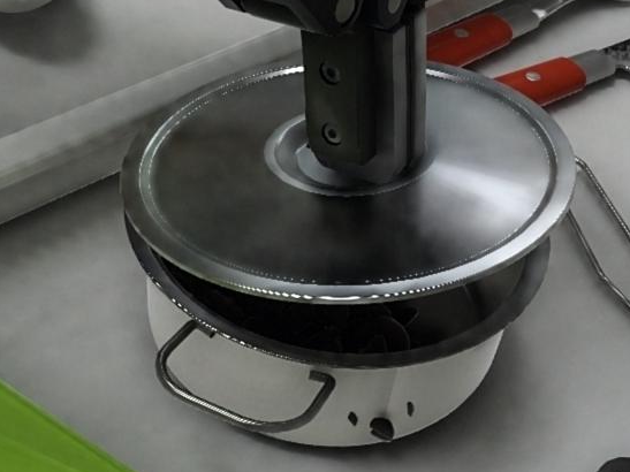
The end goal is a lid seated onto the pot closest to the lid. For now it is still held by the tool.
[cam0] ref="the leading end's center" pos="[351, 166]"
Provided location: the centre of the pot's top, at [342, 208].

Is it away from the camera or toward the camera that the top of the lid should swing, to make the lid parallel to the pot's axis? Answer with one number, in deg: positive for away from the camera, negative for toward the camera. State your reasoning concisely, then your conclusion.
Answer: If it were straight, the lid would be seen about 51° from end-on
It's seen about 58° from end-on
Its top leans 58 - 51 = 7° away from the camera, so its leading end points toward the camera
So: -7
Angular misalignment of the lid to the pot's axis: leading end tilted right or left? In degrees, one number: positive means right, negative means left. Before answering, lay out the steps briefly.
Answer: Leading end at [351, 166]
10 mm back along its center line: [349, 128]
If it were straight, that would be at [356, 131]
The difference has a component of 7.3 px left
At about 4.61 px/mm, that's 7.3 / 4.61 = 1.6 mm
Its top leans asin(1.6 / 10) = 9° that way, so its leading end points right
So: 9
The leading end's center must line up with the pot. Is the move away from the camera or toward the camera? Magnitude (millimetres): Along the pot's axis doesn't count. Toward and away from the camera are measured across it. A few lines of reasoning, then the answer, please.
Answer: Leading end at [351, 166], pot at [342, 208]
Gap along the axis ≈ 18.3 mm
Pushed straight on, it lands at [341, 227]
Its miss has a component of 19.4 px toward the camera
Scale that way ≈ 2.82 px/mm
Offset = 19.4 / 2.82 = 6.9 mm
So: Away, 6.9 mm
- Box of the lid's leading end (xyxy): [121, 60, 575, 307]
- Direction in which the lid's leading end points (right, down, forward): [-0.02, 0.82, 0.57]
